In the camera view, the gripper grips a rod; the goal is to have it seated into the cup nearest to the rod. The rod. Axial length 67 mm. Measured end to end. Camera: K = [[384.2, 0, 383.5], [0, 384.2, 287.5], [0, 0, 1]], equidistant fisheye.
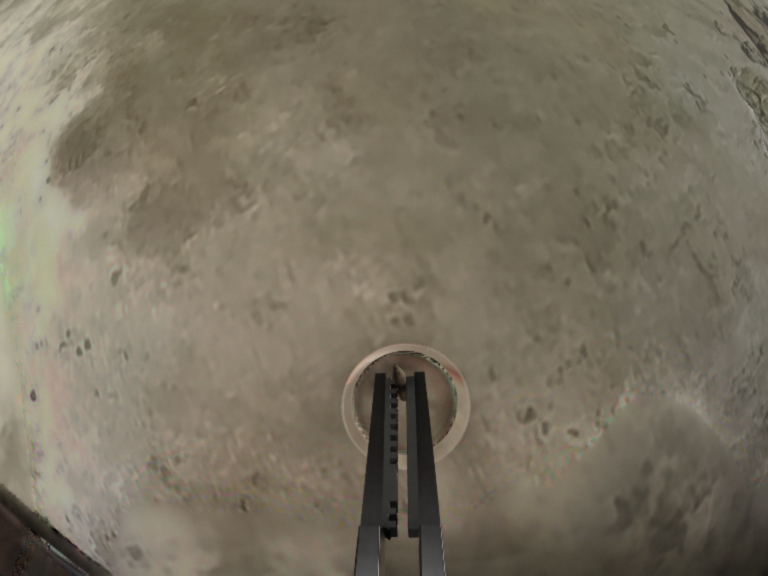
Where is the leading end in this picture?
[404, 396]

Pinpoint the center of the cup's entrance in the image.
[406, 407]

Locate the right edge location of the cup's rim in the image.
[468, 405]

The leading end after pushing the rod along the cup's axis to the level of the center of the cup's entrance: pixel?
[404, 396]

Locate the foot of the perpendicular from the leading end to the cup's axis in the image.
[406, 407]

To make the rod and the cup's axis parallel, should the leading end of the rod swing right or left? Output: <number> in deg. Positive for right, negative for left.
-3.3

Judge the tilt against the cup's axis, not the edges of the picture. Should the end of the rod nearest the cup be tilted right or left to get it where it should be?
left

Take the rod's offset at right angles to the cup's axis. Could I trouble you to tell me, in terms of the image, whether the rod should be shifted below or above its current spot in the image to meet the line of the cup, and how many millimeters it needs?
Below, 4.9 mm

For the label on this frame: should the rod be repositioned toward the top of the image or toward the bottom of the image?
Bottom

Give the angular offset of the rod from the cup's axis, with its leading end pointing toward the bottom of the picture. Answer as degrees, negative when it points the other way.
10.4

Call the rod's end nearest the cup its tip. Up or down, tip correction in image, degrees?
Up 10.4°
